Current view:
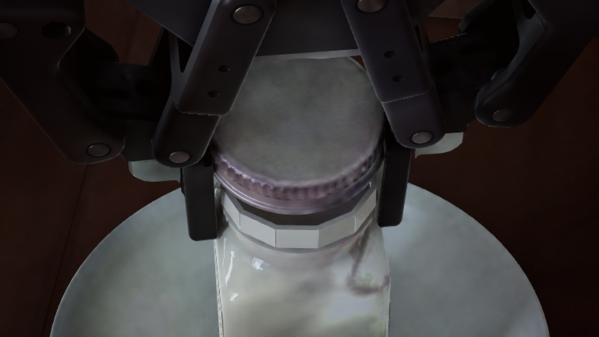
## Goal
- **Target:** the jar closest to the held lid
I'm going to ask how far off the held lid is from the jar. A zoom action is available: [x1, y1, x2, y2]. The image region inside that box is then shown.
[170, 0, 450, 280]
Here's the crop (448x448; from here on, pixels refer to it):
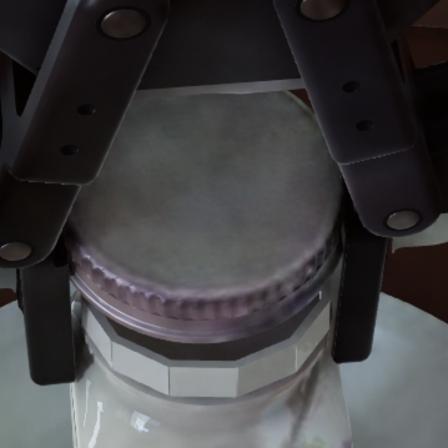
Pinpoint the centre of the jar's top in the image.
(205, 274)
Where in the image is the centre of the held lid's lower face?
(199, 217)
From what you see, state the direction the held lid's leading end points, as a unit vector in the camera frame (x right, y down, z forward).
[0.00, 0.54, 0.84]
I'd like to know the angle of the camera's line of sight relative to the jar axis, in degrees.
43
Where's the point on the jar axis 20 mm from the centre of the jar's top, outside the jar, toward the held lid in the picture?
(205, 180)
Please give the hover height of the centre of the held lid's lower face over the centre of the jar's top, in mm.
10.1
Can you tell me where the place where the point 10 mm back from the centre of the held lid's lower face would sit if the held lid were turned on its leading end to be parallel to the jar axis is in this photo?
(198, 170)
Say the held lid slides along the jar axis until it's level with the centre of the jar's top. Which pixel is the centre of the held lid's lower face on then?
(199, 264)
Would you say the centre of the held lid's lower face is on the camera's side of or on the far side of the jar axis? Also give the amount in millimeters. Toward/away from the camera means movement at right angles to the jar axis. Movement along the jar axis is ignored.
2.1 mm to the far side
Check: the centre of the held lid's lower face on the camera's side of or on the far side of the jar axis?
far side
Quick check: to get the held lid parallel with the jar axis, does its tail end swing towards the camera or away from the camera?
away
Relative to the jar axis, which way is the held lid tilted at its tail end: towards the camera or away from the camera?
towards
